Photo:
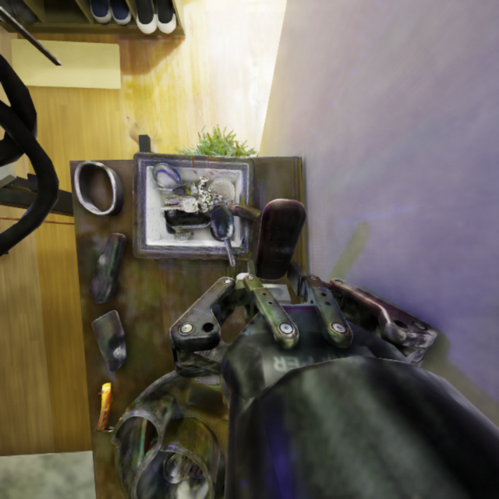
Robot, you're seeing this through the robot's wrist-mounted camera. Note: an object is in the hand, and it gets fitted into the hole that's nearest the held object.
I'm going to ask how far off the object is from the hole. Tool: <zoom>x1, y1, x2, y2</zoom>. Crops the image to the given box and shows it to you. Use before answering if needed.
<zoom>180, 180, 330, 330</zoom>
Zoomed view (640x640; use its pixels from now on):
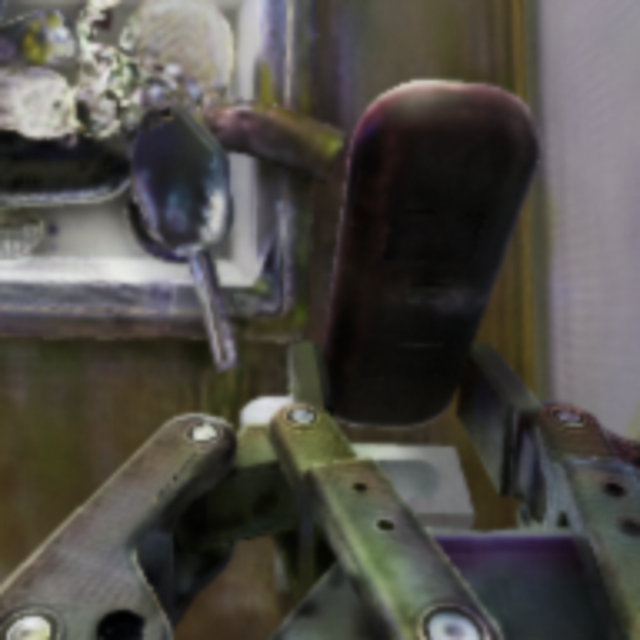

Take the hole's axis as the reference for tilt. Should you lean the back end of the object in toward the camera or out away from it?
away

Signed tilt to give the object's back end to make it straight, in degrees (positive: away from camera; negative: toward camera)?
+7.7°

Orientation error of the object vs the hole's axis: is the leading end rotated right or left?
left

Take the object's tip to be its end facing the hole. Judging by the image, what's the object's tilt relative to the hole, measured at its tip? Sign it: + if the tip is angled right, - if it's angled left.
-2.3°

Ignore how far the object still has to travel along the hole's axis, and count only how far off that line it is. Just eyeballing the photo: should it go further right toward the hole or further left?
It should go further right.

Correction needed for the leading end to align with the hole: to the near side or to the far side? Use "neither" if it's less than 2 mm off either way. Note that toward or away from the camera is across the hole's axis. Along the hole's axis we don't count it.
far side

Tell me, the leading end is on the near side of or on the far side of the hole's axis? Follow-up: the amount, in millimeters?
3.3 mm to the near side
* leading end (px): [380, 416]
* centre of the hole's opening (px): [378, 477]
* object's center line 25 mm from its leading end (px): [394, 356]
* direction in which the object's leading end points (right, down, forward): [-0.06, 0.73, 0.68]
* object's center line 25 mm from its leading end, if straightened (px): [392, 346]
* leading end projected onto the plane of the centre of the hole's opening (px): [368, 483]
